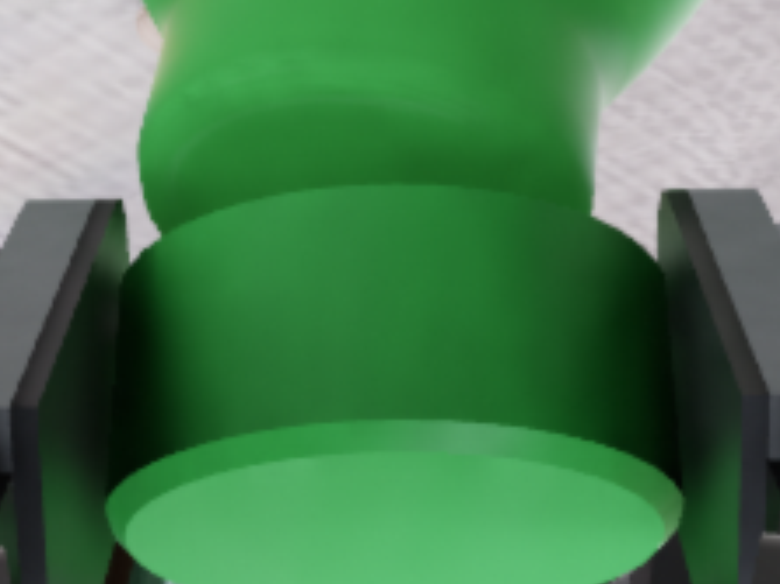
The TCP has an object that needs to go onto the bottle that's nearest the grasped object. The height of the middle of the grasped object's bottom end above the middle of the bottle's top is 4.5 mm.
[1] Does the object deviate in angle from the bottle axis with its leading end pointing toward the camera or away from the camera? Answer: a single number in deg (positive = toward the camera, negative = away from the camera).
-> 8

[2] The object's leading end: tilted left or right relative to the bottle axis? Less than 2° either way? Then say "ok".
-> left

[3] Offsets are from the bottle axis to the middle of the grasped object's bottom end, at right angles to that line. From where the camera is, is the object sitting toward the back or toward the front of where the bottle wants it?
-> back

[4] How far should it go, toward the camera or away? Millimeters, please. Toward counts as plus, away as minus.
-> +4.1 mm

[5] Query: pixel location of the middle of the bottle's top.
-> (359, 215)

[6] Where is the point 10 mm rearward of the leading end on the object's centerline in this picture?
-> (394, 436)

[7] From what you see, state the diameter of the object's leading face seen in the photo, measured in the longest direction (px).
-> 545

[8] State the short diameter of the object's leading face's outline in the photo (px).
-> 217

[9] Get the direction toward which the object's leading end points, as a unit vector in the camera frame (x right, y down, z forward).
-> [-0.01, -0.84, 0.55]

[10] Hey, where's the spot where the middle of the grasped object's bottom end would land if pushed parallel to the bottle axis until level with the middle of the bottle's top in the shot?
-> (401, 253)

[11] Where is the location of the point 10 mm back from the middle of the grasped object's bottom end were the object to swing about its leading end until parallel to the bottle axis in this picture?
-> (375, 426)

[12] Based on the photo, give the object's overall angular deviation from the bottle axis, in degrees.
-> 12
